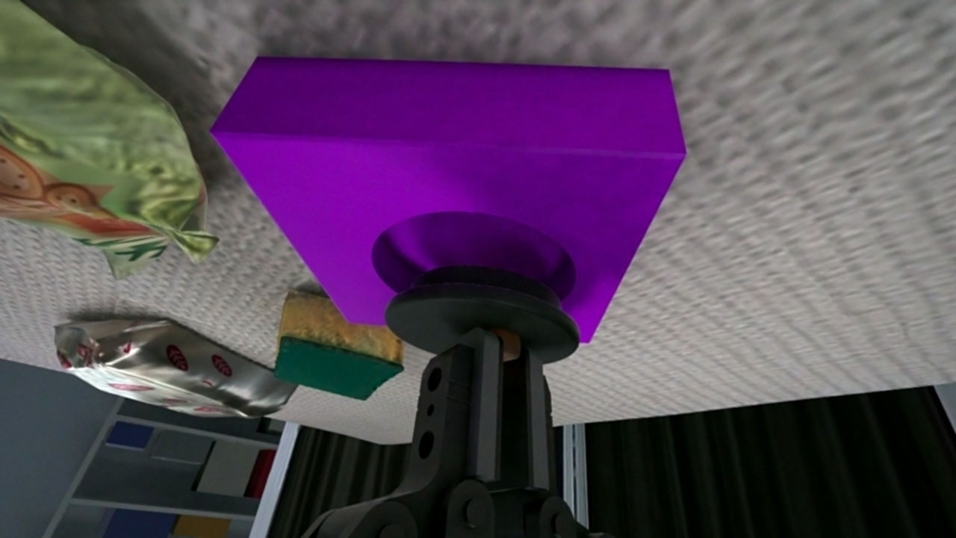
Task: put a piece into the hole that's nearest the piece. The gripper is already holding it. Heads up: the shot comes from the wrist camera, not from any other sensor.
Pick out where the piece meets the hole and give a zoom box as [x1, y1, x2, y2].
[280, 150, 650, 520]
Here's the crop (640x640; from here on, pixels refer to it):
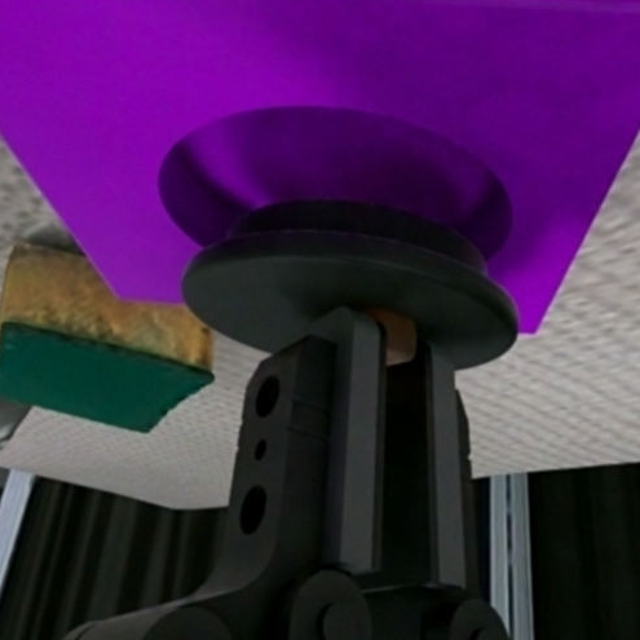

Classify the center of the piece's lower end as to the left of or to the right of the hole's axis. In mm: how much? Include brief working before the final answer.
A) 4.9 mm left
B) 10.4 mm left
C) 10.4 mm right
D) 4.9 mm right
Leading end at [355, 261], hole at [333, 217]
Gap along the axis ≈ 4.2 mm
Pushed straight in, it lands at [357, 241]
Its miss has a component of 26.5 px right
Scale that way ≈ 5.46 px/mm
Offset = 26.5 / 5.46 = 4.9 mm
Answer: D

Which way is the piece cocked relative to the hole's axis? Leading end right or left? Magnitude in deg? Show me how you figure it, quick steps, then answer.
Leading end at [355, 261]
10 mm back along its center line: [347, 312]
If it were straight, that would be at [349, 311]
The difference has a component of 1.4 px left
At about 5.62 px/mm, that's 1.4 / 5.62 = 0.2 mm
Its back end leans asin(0.2 / 10) = 1° that way, so its leading end points right
Answer: right, 1 degree

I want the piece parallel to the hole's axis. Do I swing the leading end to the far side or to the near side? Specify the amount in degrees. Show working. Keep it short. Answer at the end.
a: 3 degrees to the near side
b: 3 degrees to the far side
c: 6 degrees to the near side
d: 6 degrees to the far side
Leading end at [355, 261]
10 mm back along its center line: [347, 312]
If it were straight, that would be at [349, 311]
The difference has a component of 1.3 px to the far side
At about 2.2 px/mm, that's 1.3 / 2.2 = 0.6 mm
Its back end leans asin(0.6 / 10) = 3° that way, so its leading end points to the near side
Answer: b

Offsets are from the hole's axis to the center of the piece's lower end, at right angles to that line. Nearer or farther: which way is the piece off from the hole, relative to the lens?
Farther

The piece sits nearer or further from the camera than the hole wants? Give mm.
Further, 7.8 mm.

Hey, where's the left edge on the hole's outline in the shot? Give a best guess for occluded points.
[160, 197]

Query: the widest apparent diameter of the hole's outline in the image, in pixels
356 px

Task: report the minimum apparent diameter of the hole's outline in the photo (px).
181 px

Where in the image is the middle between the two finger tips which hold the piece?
[361, 384]

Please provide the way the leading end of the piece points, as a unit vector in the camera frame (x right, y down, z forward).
[0.13, -0.88, 0.46]

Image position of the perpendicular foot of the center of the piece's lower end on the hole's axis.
[330, 238]
